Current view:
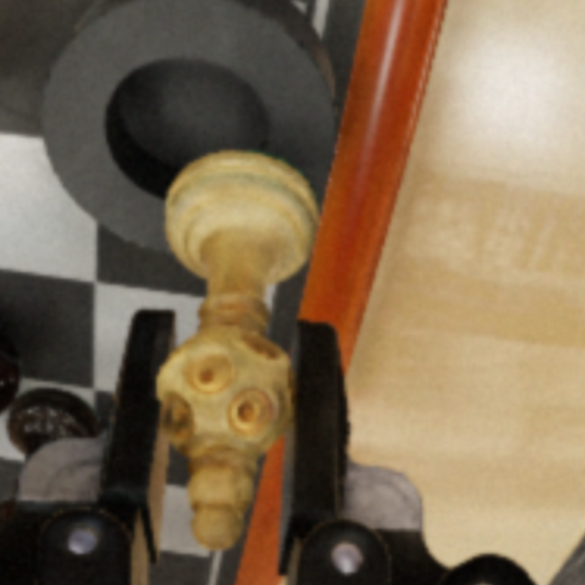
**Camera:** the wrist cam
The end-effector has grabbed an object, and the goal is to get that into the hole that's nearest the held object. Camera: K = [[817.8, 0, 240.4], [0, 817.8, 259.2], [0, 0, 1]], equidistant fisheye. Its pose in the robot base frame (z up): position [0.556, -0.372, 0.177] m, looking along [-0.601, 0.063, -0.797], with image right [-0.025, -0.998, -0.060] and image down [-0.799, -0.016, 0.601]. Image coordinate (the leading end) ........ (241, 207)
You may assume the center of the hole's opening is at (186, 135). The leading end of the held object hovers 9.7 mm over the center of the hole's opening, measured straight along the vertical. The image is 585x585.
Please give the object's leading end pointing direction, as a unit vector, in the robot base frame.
[0.15, 0.00, -0.99]
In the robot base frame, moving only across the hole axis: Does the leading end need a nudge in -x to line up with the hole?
no
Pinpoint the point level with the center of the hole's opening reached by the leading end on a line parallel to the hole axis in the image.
(244, 180)
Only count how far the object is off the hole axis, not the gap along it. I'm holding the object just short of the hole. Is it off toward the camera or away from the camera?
It's off away from the camera.
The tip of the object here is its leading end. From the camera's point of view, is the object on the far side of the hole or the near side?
The far side
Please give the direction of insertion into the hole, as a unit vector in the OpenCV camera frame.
[0.06, -0.60, 0.80]
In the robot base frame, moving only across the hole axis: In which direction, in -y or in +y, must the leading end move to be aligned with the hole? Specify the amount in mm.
+y, 11.1 mm
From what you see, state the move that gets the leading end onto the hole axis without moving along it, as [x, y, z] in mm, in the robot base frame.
[10.2, 11.1, 0.0]
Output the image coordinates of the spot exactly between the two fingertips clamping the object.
(233, 352)
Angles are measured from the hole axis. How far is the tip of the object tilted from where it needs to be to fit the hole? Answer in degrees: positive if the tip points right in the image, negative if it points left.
-2°
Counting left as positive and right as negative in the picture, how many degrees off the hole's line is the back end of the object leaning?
-2°
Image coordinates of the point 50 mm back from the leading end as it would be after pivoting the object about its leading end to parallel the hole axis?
(221, 403)
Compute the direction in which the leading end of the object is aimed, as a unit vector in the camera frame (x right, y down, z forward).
[0.05, -0.72, 0.70]
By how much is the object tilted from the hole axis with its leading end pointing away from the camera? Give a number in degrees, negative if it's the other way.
-9
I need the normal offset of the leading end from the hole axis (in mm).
15.1 mm
